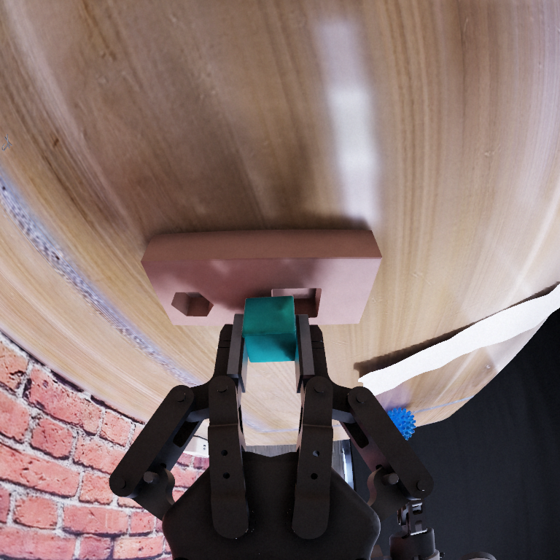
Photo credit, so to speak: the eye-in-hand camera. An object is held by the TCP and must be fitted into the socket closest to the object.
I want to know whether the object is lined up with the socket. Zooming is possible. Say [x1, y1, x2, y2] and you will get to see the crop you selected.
[170, 230, 360, 420]
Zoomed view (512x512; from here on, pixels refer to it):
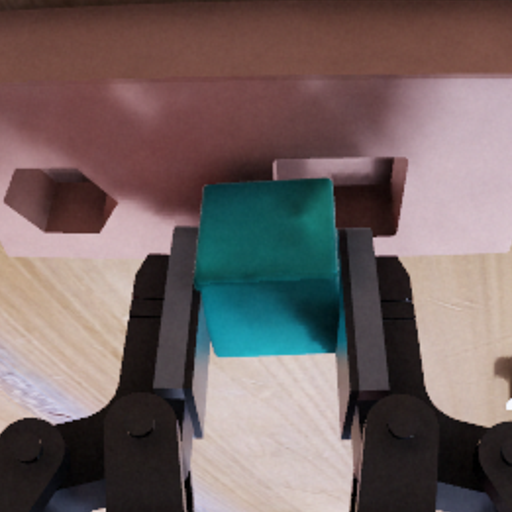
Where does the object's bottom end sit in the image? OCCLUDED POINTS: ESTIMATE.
(273, 222)
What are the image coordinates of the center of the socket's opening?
(339, 200)
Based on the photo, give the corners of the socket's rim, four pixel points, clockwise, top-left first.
(272, 159), (409, 157), (396, 236), (276, 238)
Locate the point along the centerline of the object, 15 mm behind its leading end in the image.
(272, 277)
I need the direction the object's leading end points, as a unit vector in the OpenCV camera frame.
[-0.01, -0.66, 0.75]
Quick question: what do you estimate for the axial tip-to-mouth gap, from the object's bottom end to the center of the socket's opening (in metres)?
0.0040 m
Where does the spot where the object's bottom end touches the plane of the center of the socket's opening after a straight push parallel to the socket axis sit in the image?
(273, 207)
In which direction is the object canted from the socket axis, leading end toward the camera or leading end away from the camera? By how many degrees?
Away, 6.2 degrees
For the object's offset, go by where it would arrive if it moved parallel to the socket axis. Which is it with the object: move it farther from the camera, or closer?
Move it closer to the camera, 1.8 mm.
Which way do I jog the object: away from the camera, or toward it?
toward
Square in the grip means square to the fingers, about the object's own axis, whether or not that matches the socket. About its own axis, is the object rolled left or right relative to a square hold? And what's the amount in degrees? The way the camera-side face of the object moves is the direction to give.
Left, 5.2 degrees
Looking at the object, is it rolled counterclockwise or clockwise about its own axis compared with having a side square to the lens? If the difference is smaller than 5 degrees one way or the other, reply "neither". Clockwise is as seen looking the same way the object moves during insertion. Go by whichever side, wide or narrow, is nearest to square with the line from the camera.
Counterclockwise
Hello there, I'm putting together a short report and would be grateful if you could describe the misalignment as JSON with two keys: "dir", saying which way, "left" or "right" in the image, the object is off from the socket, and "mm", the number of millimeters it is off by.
{"dir": "left", "mm": 14.2}
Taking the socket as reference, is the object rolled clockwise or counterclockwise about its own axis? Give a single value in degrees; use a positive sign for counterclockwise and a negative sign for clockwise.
3.5
